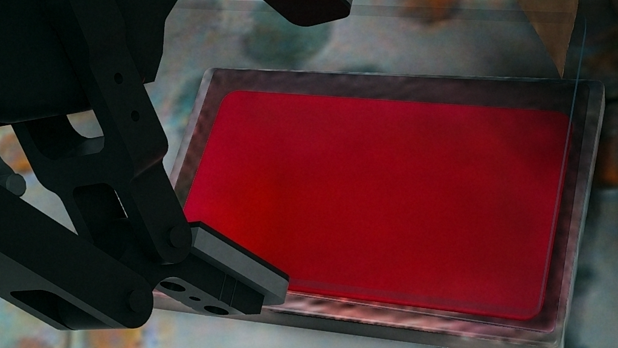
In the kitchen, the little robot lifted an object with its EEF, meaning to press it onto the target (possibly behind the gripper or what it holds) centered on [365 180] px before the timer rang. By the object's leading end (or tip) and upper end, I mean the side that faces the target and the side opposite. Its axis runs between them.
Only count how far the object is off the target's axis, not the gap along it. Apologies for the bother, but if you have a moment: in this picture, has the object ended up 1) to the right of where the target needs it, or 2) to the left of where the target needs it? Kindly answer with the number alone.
2
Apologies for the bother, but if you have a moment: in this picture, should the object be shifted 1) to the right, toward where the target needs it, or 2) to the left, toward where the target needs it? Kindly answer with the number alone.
1
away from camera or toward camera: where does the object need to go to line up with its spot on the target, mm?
away from camera, 1 mm
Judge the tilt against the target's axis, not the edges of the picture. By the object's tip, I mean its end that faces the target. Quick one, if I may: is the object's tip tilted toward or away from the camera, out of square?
Away
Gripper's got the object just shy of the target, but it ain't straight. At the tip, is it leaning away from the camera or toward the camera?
Away
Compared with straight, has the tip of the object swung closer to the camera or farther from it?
farther
